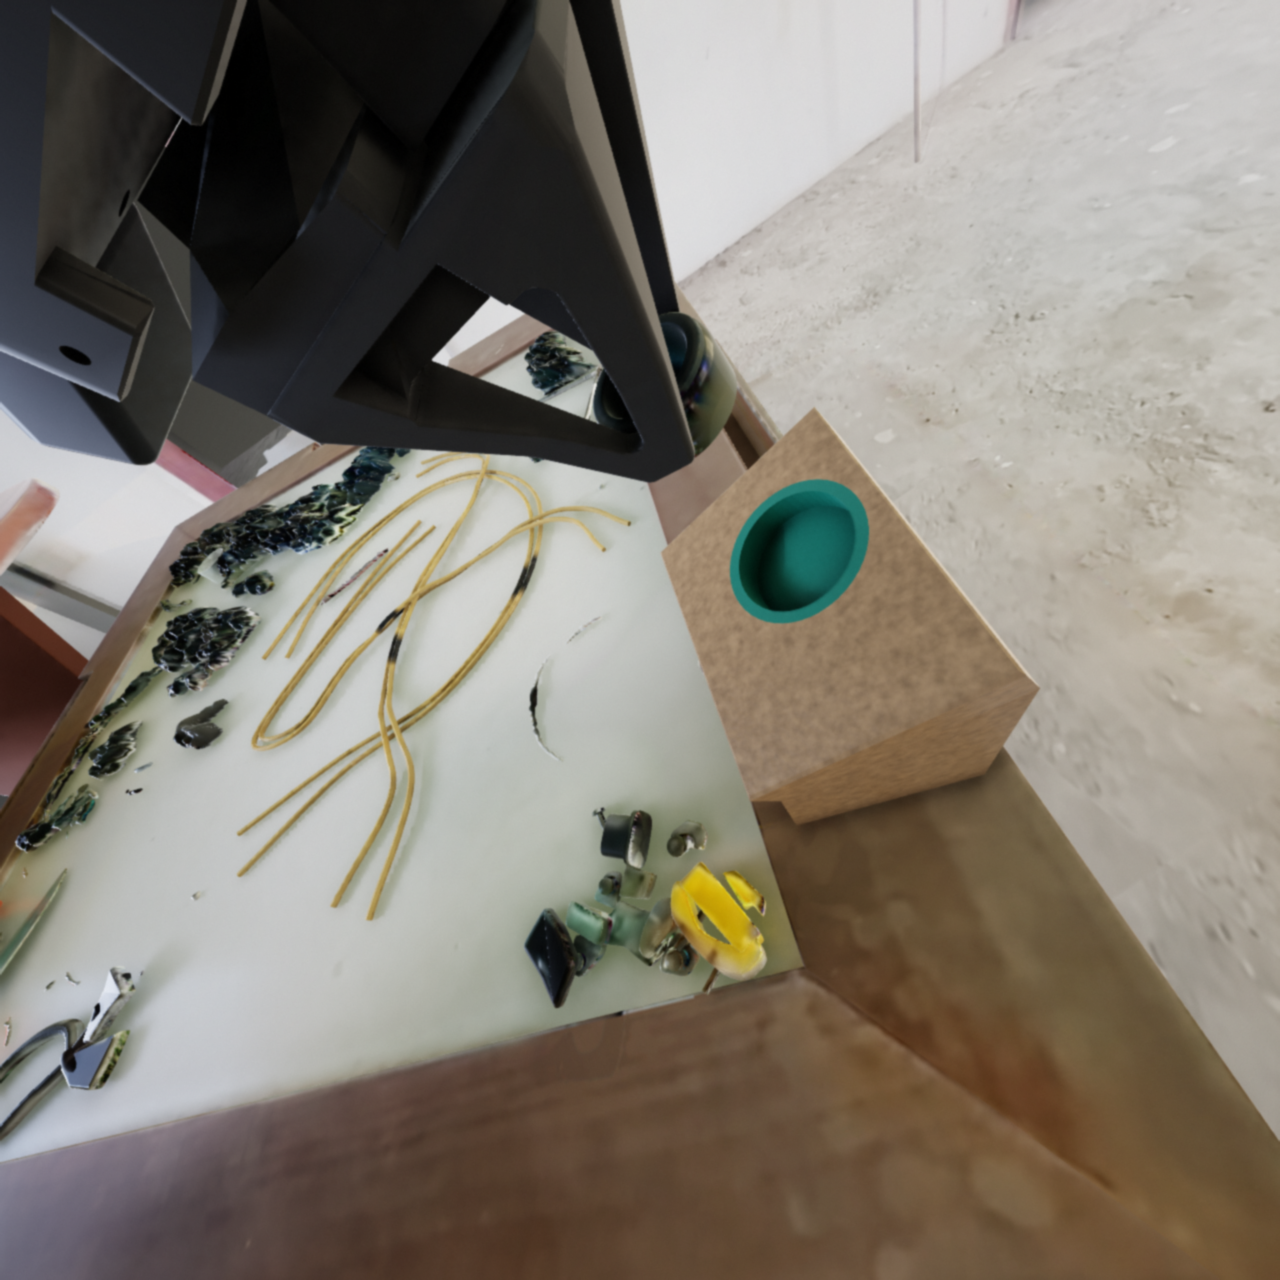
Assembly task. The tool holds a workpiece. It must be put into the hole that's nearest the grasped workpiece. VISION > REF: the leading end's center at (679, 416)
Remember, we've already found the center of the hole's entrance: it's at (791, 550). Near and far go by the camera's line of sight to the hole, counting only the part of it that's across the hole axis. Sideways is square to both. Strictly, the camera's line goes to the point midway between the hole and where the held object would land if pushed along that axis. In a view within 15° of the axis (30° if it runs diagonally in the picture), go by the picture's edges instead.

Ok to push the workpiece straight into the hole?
Not yet. Tilt the workpiece's tail end 9 deg toward the bottom of the picture and 6 deg away from the viewer, pivoting on its leading end. Shift the workpiece 10.9 mm toward the bottom of the picture and 29.6 mm toward the viewer. Then push it straight in.
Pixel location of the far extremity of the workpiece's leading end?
(648, 394)
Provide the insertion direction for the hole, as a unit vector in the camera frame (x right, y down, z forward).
[0.72, 0.22, 0.65]
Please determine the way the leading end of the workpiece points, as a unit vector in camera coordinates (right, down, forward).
[0.59, 0.26, 0.77]
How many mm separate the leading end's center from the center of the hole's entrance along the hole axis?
38.6 mm
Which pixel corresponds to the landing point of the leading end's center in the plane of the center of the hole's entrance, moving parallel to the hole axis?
(757, 479)
